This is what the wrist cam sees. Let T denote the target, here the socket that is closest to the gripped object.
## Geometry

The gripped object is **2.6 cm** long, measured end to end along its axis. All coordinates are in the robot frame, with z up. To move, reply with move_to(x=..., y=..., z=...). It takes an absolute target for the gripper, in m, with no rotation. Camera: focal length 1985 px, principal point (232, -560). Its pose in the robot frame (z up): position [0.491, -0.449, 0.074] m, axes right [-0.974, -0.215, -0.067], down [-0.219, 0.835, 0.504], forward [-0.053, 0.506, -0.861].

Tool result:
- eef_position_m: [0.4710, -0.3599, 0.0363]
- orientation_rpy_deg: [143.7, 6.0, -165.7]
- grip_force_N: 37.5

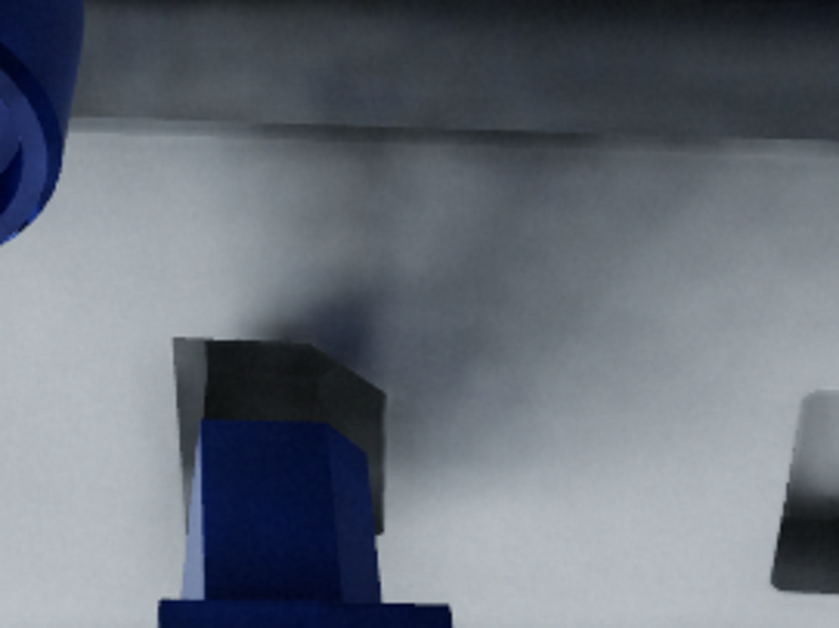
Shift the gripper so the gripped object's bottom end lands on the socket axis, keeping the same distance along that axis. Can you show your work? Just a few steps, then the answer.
Now at [0.4710, -0.3599, 0.0363]
Move by [0.0001, -0.0006, 0.0000]
x: 0.4710 + 0.0001 = 0.4711
y: -0.3599 - 0.0006 = -0.3605
z: 0.0363 + 0.0000 = 0.0363
Answer: move_to(x=0.4711, y=-0.3605, z=0.0363)
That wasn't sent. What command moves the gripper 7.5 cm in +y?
move_to(x=0.4710, y=-0.2849, z=0.0363)
